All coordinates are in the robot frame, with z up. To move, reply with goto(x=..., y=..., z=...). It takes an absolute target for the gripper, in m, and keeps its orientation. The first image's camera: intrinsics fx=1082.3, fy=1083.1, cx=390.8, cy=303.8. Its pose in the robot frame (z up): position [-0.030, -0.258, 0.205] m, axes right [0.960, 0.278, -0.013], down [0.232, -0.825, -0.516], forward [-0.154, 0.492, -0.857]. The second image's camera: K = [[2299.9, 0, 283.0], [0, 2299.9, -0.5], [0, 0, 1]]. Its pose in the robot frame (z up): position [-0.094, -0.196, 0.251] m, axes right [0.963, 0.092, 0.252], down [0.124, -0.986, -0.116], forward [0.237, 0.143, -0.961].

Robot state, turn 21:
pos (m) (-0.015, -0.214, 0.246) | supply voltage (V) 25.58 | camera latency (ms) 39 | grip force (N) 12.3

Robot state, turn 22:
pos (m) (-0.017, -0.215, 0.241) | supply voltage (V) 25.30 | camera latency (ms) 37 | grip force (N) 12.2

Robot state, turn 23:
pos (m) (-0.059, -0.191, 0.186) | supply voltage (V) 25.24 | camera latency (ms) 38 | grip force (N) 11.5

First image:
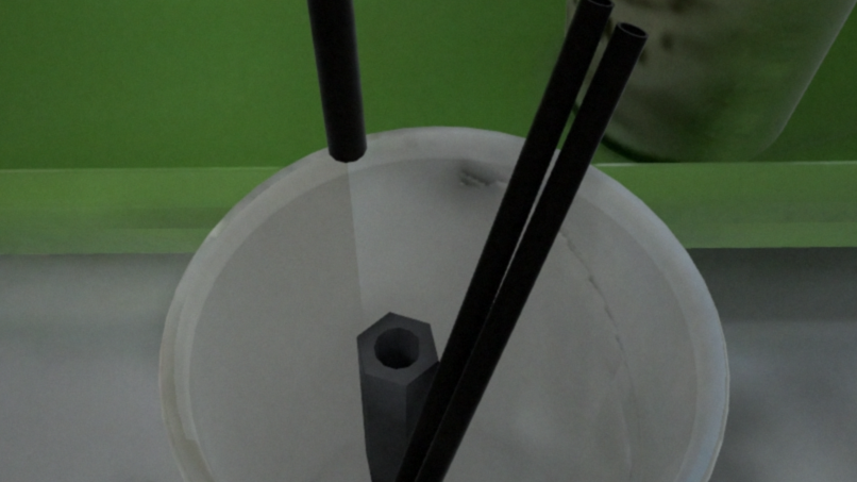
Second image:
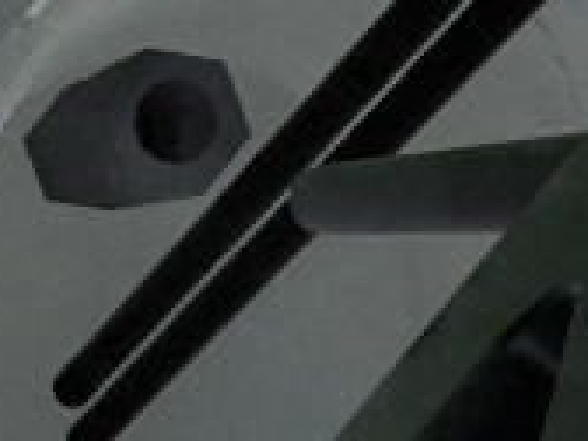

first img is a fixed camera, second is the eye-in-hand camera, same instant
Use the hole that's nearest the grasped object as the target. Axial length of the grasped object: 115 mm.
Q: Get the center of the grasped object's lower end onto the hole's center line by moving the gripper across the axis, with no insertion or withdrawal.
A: goto(x=-0.056, y=-0.182, z=0.186)
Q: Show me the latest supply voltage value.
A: 25.24 V
